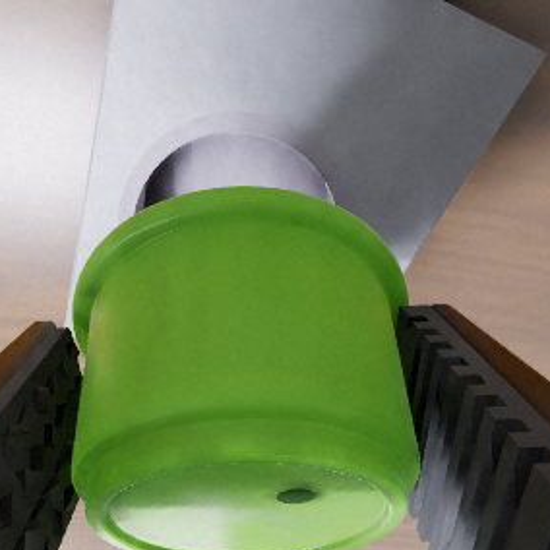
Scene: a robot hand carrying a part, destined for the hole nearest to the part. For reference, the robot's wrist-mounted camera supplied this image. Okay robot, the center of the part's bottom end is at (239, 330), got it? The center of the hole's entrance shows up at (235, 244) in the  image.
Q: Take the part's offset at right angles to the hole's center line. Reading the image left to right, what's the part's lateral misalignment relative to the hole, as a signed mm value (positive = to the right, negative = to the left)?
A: +1.1 mm

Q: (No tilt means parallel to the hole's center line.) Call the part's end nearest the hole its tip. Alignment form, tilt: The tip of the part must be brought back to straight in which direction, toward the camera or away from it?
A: The tip must be brought back 15° away from the camera.

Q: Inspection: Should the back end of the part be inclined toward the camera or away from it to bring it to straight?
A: The back end should be inclined 15° toward the camera.

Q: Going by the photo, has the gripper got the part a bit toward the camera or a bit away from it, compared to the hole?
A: A bit toward the camera, 9.7 mm.

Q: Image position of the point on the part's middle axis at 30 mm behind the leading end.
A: (245, 515)

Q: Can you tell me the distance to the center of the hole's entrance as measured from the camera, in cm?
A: 12.8 cm

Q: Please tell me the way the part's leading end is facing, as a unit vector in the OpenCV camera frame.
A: [-0.01, -0.82, 0.57]

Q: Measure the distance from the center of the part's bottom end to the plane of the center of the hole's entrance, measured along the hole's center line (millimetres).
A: 54.7 mm

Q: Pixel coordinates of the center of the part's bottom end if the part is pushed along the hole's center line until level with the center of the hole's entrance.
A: (240, 206)
